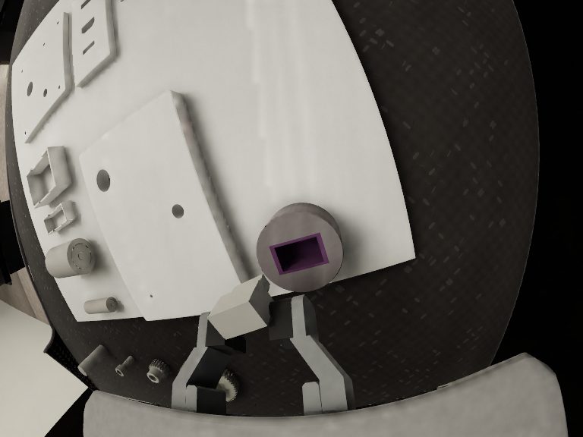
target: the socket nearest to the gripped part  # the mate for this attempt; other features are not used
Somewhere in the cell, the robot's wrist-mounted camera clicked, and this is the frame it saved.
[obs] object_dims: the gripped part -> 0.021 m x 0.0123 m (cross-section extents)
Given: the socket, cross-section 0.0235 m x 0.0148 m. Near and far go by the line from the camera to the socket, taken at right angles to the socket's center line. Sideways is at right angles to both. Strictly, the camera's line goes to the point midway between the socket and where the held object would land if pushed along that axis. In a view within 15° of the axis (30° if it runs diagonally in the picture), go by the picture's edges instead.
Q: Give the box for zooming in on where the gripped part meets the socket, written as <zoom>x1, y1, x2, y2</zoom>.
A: <zoom>190, 170, 390, 370</zoom>
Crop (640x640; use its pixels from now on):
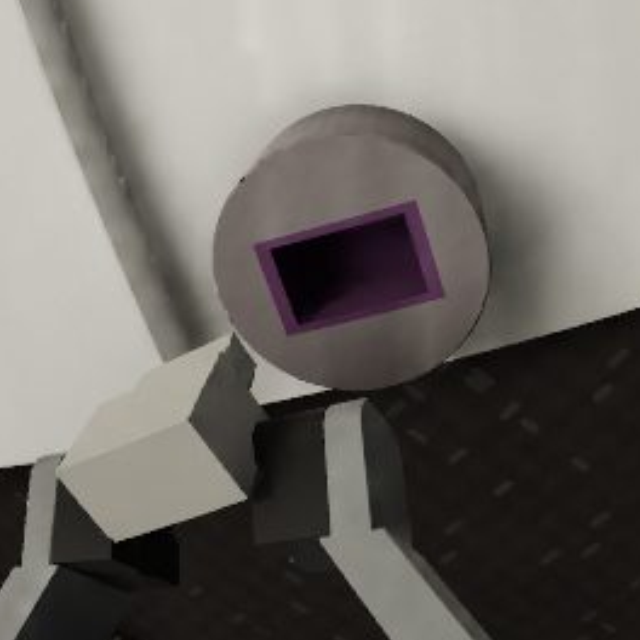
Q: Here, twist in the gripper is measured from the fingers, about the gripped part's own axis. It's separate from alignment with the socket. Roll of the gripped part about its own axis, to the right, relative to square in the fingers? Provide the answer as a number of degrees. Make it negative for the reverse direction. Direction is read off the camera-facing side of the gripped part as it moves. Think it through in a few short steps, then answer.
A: Across its leading end, its midline runs from (186, 353) to (217, 396)
Square in the fingers, that would run from (191, 351) to (213, 398)
So it's rolled about 12° to the left
Answer: -12
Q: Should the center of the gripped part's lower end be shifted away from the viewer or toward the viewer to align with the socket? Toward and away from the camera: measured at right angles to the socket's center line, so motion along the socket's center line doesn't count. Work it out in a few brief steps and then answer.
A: Leading end at (202, 375), socket at (349, 271)
Gap along the axis ≈ 26.8 mm
Pushed straight in, it lands at (242, 298)
Its miss has a component of 64.2 px away from the viewer
Scale that way ≈ 5.27 px/mm
Offset = 64.2 / 5.27 = 12.2 mm
Answer: toward
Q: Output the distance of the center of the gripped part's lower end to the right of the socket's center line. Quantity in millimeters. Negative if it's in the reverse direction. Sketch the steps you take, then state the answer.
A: Leading end at (202, 375), socket at (349, 271)
Gap along the axis ≈ 26.8 mm
Pushed straight in, it lands at (242, 298)
Its miss has a component of 89.3 px to the left
Scale that way ≈ 5.87 px/mm
Offset = 89.3 / 5.87 = 15.2 mm
Answer: -15.2
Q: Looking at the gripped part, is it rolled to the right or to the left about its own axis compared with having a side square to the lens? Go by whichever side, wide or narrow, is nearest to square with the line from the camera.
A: right
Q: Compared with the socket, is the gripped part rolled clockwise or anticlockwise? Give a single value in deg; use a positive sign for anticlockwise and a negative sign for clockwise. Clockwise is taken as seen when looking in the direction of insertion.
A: 12
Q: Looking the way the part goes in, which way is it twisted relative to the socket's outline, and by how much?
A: Counterclockwise, 12°
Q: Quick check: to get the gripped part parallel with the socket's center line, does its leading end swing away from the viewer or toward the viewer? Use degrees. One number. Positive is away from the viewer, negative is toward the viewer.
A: 1
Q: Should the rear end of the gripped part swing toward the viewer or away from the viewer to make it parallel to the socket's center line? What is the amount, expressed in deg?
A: 1° toward
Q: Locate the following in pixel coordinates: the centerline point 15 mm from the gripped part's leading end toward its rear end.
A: (172, 434)
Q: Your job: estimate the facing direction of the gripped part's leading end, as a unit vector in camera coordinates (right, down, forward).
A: [0.13, -0.28, 0.95]
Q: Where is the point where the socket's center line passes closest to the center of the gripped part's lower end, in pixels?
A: (330, 347)
